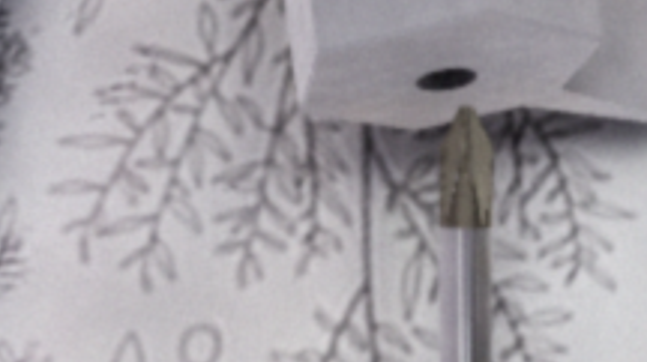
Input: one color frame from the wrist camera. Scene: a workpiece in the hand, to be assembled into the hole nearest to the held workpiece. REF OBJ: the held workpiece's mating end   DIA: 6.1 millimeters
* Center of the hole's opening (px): [446, 79]
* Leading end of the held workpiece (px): [466, 106]
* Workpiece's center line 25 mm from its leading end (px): [465, 329]
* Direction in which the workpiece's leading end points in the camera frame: [0.01, -0.98, -0.18]
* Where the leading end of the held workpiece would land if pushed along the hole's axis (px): [461, 67]
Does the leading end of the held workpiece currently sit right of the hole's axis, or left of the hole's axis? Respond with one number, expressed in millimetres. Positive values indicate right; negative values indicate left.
2
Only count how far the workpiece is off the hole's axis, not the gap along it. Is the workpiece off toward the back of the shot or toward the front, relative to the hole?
Toward the front
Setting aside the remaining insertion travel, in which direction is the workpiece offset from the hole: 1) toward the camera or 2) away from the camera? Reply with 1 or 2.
1
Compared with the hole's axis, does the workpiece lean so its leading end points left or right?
Right
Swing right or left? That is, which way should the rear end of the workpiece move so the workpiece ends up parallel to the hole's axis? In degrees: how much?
Right, 9°
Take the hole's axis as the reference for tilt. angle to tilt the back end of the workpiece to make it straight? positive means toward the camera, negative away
+16°
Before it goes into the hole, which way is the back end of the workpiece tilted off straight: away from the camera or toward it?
The back end is tilted 16° away from the camera.
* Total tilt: 18°
